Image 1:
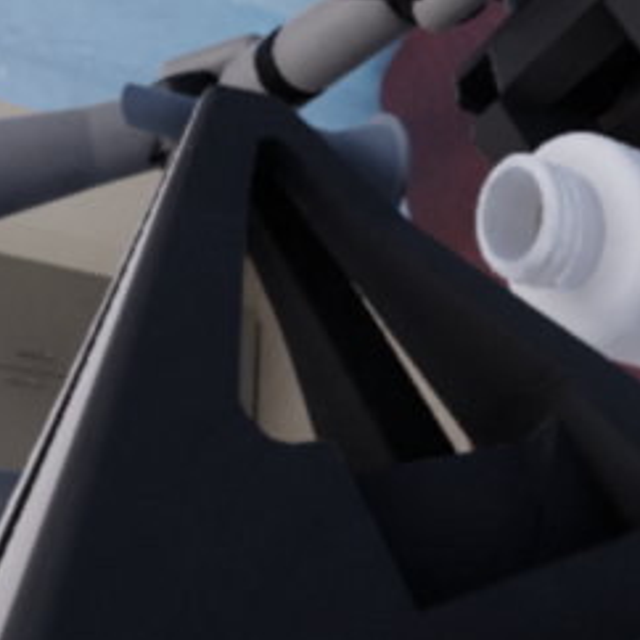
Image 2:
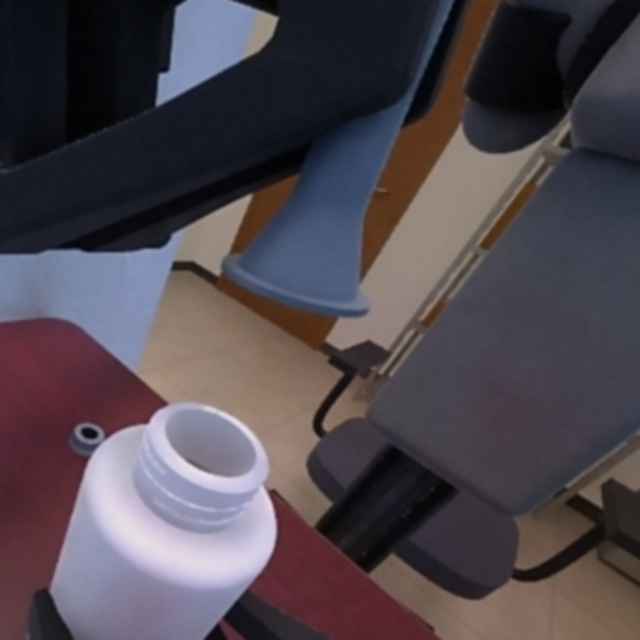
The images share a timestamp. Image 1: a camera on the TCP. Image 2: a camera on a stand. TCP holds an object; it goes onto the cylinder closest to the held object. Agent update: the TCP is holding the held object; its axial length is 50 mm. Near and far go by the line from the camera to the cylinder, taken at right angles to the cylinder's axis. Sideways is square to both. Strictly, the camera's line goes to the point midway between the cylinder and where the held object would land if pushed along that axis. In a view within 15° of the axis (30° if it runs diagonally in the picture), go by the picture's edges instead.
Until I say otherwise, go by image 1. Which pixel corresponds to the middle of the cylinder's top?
(510, 212)
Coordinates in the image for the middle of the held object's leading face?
(376, 172)
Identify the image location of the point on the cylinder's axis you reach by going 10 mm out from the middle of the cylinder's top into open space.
(471, 199)
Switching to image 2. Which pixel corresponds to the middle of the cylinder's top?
(211, 440)
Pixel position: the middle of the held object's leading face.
(292, 285)
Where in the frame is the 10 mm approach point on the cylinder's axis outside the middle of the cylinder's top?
(232, 400)
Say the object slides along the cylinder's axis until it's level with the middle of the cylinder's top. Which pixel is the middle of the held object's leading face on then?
(212, 438)
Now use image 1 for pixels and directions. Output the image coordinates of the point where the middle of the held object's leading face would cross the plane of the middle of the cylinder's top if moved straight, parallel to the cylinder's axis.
(509, 214)
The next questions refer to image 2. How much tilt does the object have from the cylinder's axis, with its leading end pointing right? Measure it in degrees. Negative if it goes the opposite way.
5
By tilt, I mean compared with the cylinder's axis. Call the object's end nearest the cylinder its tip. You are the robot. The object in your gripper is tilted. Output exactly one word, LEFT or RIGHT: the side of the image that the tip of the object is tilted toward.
RIGHT
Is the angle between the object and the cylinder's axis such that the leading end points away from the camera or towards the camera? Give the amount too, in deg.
0°
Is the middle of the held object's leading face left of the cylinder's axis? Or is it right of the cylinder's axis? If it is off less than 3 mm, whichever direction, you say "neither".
neither
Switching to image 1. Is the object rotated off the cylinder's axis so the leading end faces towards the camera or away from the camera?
Away
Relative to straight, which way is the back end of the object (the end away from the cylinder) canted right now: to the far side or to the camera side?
Camera side
